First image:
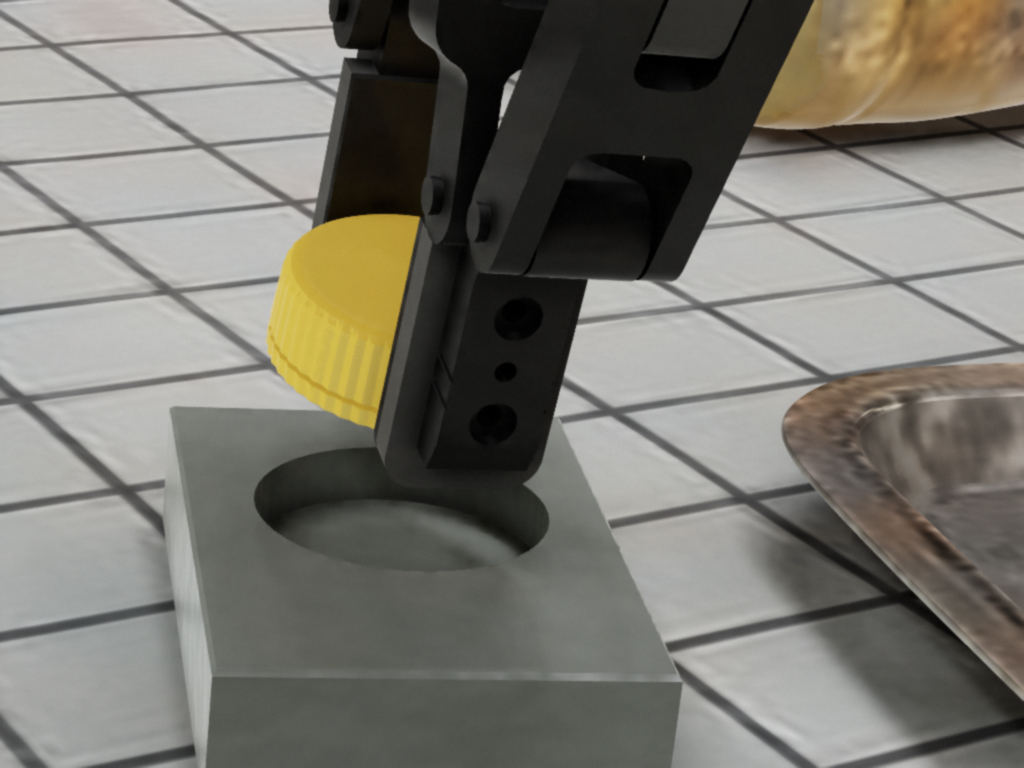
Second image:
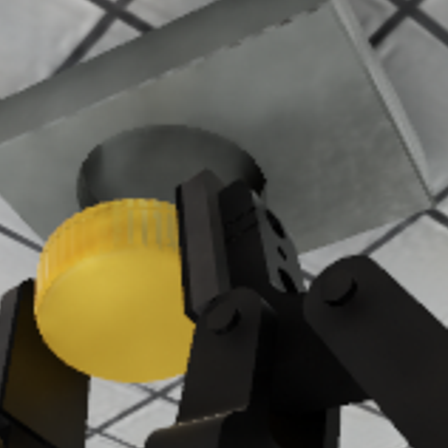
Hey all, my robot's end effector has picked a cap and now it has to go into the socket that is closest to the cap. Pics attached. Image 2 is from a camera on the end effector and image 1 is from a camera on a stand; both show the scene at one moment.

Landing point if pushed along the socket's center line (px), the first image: (394, 486)
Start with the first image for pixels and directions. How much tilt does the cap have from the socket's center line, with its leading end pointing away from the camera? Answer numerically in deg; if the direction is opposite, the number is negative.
+9
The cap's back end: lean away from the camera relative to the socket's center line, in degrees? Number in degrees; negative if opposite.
-9
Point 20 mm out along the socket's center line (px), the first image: (414, 374)
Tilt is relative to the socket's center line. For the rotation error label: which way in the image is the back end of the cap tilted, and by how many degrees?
Right, 6°
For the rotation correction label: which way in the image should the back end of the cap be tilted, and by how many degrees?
Left, 6°
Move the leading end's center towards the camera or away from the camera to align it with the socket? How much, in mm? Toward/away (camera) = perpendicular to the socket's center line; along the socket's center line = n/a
Towards, 6.8 mm
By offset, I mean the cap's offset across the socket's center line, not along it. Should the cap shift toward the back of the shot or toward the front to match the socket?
Toward the front
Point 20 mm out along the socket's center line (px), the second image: (164, 268)
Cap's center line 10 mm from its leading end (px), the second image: (136, 309)
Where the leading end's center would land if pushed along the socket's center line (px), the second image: (144, 208)
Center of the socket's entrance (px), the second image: (171, 197)
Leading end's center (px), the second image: (135, 275)
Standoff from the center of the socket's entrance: 19.1 mm
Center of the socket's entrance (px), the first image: (402, 506)
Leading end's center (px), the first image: (406, 362)
